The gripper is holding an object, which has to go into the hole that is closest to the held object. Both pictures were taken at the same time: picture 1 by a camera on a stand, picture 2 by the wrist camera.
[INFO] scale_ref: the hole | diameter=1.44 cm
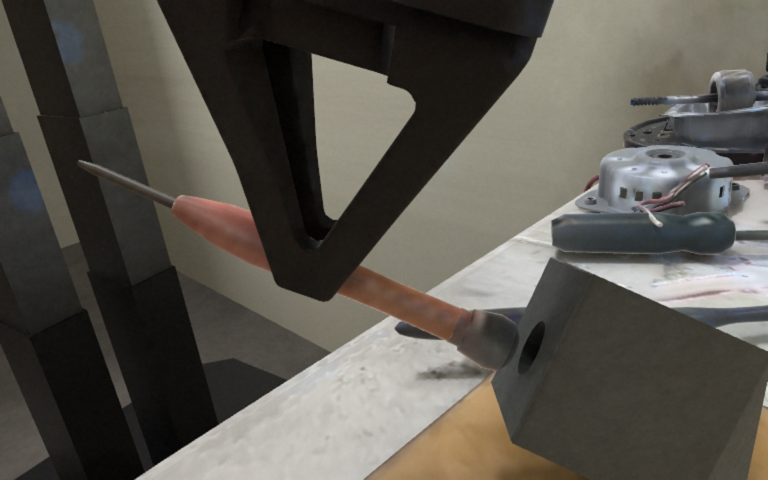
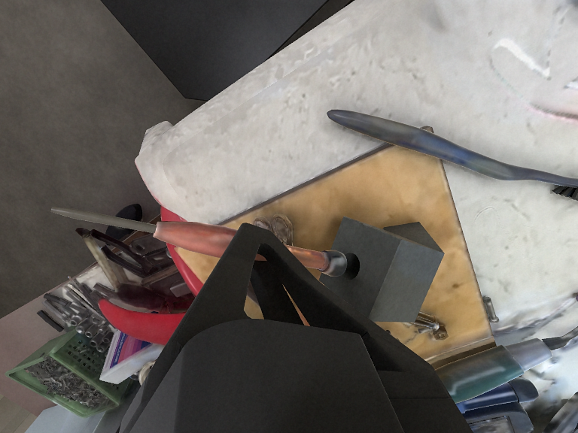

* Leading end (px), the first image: (512, 349)
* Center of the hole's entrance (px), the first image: (531, 347)
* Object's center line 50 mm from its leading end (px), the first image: (326, 269)
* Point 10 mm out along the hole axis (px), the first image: (493, 331)
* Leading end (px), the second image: (340, 264)
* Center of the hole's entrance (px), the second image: (349, 266)
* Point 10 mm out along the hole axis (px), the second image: (336, 263)
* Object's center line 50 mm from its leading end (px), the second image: (259, 249)
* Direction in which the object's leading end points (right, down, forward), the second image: [0.82, 0.23, 0.53]
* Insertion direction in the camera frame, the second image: [0.81, 0.24, 0.54]
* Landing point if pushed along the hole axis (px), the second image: (345, 265)
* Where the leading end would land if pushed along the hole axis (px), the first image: (527, 356)

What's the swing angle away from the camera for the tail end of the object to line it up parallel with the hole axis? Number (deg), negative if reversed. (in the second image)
-1

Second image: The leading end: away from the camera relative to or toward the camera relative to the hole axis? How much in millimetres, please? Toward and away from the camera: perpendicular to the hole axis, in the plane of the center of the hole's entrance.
Away, 2.4 mm

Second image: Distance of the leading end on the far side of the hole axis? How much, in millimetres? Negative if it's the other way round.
2.4
